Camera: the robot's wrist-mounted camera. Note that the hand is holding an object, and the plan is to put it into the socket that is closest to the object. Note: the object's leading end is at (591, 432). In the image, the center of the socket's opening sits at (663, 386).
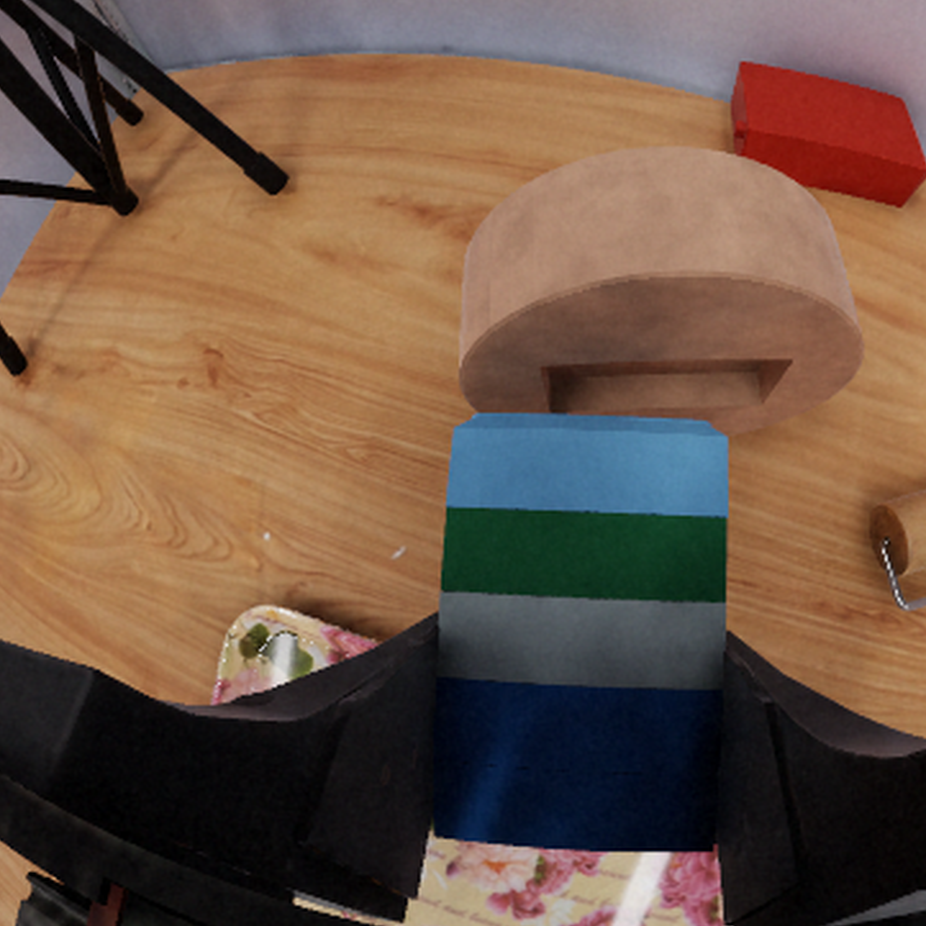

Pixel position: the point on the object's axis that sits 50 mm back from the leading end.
(583, 629)
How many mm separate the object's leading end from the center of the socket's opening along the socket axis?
15 mm
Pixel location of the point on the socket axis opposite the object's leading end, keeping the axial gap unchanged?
(668, 436)
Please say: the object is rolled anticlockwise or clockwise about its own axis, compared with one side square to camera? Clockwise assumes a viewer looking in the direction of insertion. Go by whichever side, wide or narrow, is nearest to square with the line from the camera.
Anticlockwise
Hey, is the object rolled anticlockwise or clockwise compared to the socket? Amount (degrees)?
Anticlockwise, 1°
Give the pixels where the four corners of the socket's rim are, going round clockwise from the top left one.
(539, 366), (794, 359), (761, 405), (550, 413)
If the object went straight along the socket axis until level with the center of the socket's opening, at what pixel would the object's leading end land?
(589, 380)
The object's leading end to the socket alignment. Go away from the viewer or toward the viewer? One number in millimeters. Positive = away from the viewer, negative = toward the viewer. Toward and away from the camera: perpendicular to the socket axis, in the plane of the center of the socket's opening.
8
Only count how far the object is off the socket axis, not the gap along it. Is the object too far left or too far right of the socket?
left
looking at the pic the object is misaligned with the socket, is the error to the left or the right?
to the left
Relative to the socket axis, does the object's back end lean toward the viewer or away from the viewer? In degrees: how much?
Toward, 1°
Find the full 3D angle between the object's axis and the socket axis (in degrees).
5°
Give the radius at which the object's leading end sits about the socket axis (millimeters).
21 mm
